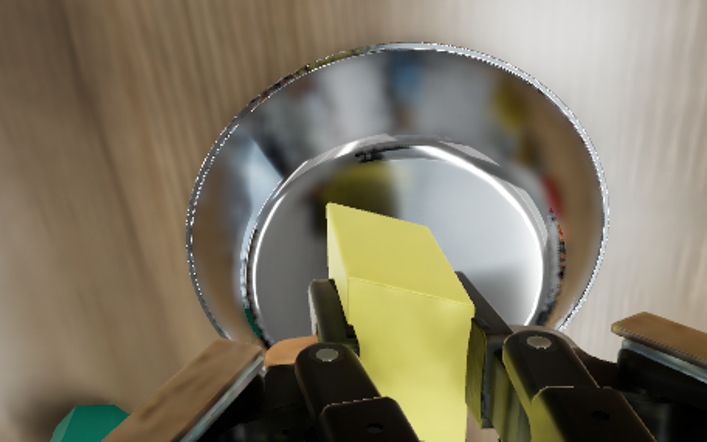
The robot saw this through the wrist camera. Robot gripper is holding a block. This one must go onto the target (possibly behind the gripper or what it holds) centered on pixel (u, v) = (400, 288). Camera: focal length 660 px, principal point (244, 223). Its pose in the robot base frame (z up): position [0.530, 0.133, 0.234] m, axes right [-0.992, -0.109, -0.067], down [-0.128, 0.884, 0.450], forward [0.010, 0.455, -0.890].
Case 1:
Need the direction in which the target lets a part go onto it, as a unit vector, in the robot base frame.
[0.00, 0.00, -1.00]
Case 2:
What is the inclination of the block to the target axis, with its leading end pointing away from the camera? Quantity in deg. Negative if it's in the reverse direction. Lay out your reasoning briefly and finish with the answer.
If it were straight, the block would be seen about 32° from end-on
It's seen about 31° from end-on
Its tail end leans 32 - 31 = 1° towards the camera, so its leading end points away from the camera
So: 1
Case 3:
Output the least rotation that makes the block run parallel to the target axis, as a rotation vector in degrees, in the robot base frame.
[-3, 3, 0]
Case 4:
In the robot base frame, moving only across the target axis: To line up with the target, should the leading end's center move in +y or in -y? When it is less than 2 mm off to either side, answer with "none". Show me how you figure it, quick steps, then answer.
Move right ≈ 5.7 mm, along [-0.92, -0.39, 0.00]
Move away from the camera ≈ 14.5 mm, along [-0.39, 0.92, 0.00]
y: 5.7 × -0.39 + 14.5 × 0.92 = 11.1 mm
So: +y
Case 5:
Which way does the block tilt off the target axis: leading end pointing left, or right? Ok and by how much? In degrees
4° left
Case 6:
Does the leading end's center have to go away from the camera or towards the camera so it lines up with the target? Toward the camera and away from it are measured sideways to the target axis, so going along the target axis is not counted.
Away
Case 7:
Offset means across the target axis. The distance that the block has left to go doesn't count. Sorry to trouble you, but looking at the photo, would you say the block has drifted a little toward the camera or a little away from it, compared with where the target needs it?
toward
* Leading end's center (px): (377, 278)
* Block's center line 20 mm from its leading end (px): (391, 318)
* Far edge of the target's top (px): (426, 402)
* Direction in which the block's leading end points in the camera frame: [0.01, -0.42, 0.91]
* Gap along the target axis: 15.1 mm
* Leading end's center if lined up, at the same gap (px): (408, 317)
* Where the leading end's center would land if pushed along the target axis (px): (371, 251)
